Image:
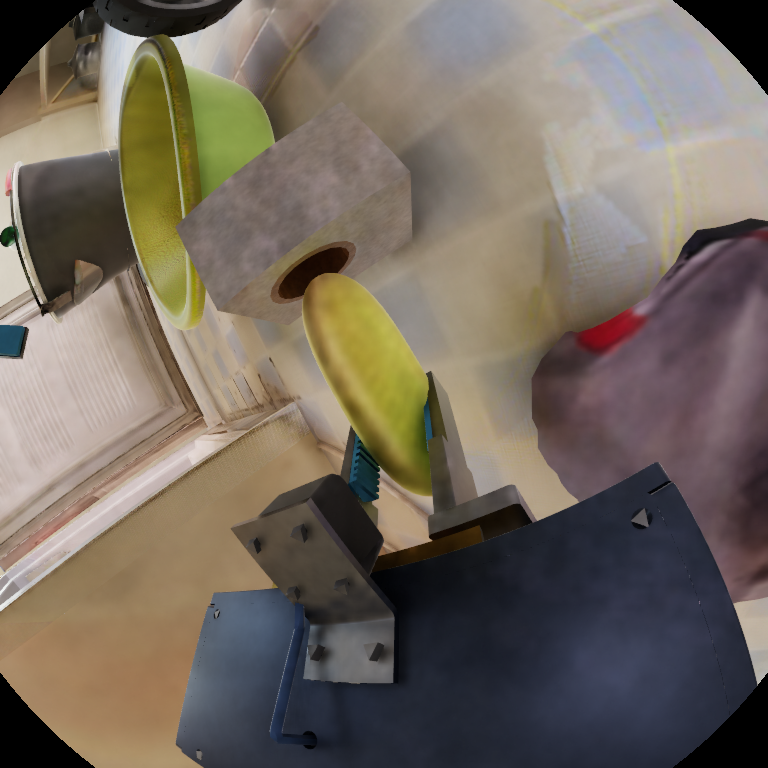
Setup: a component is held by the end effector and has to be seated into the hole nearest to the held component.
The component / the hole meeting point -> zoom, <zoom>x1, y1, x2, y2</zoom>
<zoom>200, 170, 540, 510</zoom>
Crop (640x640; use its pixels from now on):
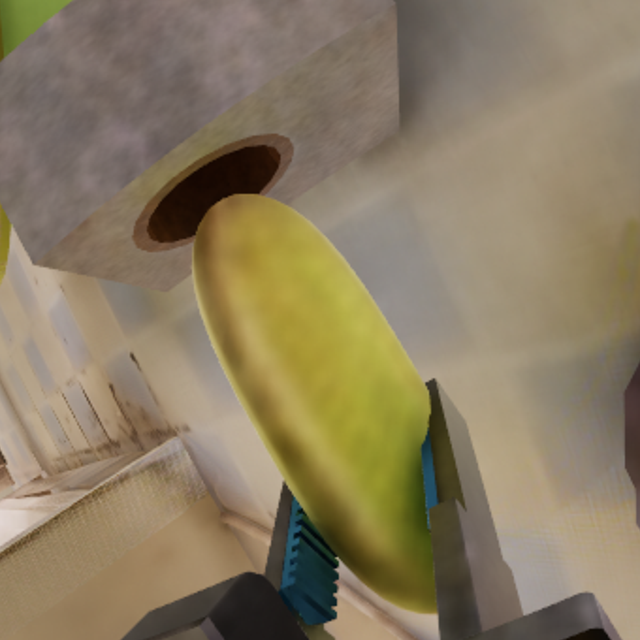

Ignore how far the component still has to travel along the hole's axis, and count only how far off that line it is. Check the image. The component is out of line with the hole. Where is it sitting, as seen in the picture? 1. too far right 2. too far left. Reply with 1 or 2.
1

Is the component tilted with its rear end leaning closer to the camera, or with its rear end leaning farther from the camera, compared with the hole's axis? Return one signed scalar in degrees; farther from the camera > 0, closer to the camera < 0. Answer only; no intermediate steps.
-4.9

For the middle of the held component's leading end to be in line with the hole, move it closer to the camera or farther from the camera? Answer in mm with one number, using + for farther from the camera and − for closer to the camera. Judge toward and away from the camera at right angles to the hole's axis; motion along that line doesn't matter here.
-1
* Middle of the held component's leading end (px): (224, 204)
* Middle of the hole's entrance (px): (215, 196)
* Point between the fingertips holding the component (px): (375, 441)
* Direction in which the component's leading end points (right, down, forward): [-0.49, -0.87, 0.06]
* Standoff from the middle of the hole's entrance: 3 mm
